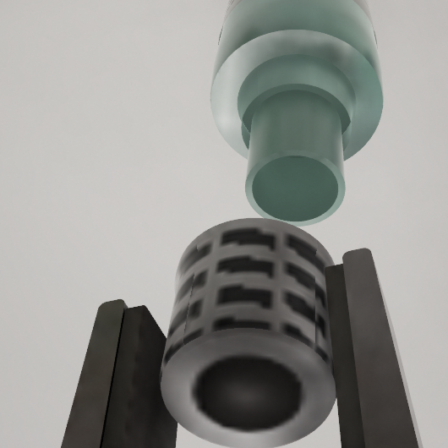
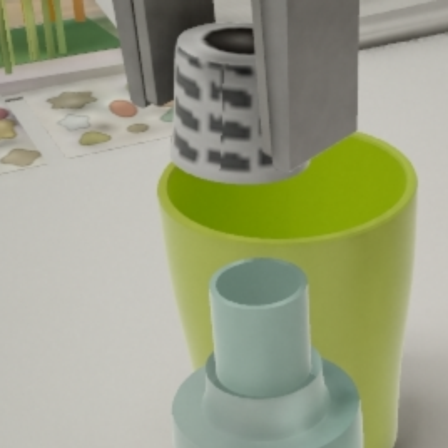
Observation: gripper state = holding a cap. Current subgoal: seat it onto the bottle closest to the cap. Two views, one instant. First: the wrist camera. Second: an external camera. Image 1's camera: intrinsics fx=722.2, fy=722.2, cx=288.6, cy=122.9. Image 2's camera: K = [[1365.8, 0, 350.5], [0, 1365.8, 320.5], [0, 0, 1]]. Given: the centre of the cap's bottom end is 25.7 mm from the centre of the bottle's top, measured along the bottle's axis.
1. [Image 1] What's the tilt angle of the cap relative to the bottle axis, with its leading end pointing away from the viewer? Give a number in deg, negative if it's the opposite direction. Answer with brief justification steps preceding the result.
Leading end at (257, 283)
20 mm back along its center line: (249, 376)
If it were straight, that would be at (249, 386)
The difference has a component of 8.9 px toward the viewer
At about 4.17 px/mm, that's 8.9 / 4.17 = 2.1 mm
Its tail end leans asin(2.1 / 20) = 6° that way, so its leading end points away from the viewer
So: 6
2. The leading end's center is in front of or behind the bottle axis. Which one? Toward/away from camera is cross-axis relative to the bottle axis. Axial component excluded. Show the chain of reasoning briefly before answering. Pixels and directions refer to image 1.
Image 1: leading end at (257, 283), bottle at (295, 189)
Image 2: leading end at (240, 155), bottle at (258, 282)
Let g be the gap along the axis, d the offset away from image 1's camera, and s the offset to the right in image 1
s ≈ -6.2 mm
In image 1 it looks 15.8 mm out along the axis: 0.65 g + 0.76 d + 0.03 s = 15.8
In image 2 it looks 25.0 mm out along the axis: 0.85 g - 0.23 d - 0.47 s = 25.0
Solving: g = 25.7 mm, d = -1.0 mm
So: In front
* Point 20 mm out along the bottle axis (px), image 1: (293, 263)
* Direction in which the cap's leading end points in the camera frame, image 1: [0.02, -0.49, 0.87]
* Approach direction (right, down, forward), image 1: [0.02, -0.58, 0.82]
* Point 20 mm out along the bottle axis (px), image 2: (252, 194)
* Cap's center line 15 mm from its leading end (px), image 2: (242, 82)
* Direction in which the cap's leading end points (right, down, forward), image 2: [-0.07, 0.87, 0.50]
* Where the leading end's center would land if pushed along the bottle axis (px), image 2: (247, 268)
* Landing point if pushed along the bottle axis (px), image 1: (264, 185)
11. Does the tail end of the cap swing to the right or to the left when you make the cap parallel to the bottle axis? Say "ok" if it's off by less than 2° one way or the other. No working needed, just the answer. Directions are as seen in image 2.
Left
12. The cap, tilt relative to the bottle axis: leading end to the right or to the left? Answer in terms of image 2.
Left
